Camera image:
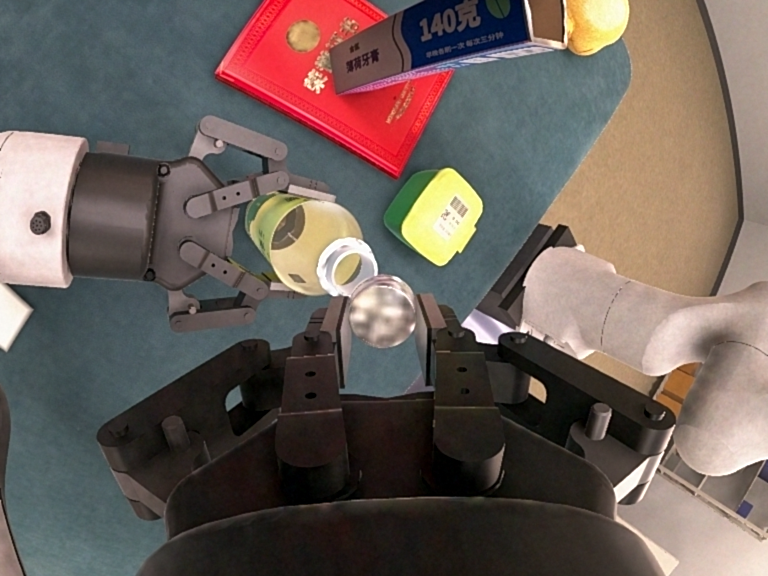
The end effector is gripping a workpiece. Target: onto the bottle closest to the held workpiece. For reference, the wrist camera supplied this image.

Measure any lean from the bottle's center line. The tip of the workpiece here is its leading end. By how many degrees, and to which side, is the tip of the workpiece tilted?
26° to the right
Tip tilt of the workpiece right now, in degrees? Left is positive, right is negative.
-26°
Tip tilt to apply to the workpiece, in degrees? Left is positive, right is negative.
+26°
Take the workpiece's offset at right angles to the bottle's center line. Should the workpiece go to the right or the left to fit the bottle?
It should go to the right.
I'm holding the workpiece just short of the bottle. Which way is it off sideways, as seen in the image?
Left.
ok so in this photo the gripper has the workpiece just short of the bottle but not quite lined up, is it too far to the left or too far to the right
too far to the left
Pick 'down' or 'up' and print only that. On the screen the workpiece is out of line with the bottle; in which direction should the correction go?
up
